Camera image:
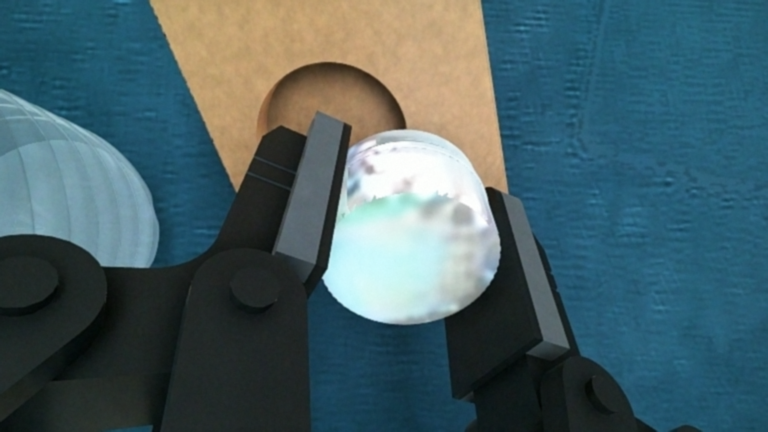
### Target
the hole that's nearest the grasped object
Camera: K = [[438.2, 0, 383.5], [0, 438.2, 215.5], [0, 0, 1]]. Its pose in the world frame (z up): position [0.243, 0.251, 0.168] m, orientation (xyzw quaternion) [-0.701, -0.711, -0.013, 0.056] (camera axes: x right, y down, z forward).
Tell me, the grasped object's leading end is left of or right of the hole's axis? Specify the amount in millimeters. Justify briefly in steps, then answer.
Leading end at [401, 200], hole at [332, 142]
Gap along the axis ≈ 26.1 mm
Pushed straight in, it lands at [396, 157]
Its miss has a component of 65.2 px right
Scale that way ≈ 3.97 px/mm
Offset = 65.2 / 3.97 = 16.4 mm
So: 16.4 mm right
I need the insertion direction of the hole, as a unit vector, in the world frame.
[-0.50, 0.07, -0.86]
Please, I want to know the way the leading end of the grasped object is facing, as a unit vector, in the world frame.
[-0.64, 0.03, -0.76]
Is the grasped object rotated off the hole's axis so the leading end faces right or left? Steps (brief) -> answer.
Leading end at [401, 200]
10 mm back along its center line: [405, 231]
If it were straight, that would be at [404, 223]
The difference has a component of 2.5 px right
At about 5.46 px/mm, that's 2.5 / 5.46 = 0.5 mm
Its tail end leans asin(0.5 / 10) = 3° that way, so its leading end points left
So: left
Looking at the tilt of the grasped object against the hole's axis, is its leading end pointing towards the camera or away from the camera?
towards
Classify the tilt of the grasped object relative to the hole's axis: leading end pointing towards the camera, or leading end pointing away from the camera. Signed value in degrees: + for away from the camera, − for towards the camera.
-10
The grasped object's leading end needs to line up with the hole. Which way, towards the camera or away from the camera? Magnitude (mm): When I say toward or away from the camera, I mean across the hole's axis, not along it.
2.4 mm towards
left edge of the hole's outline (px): [255, 135]
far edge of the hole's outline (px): [329, 211]
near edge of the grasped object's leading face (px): [413, 128]
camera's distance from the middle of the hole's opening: 11.2 cm
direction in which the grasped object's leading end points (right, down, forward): [-0.04, -0.60, 0.80]
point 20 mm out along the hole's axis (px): [323, 171]
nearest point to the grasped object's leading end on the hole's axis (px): [320, 182]
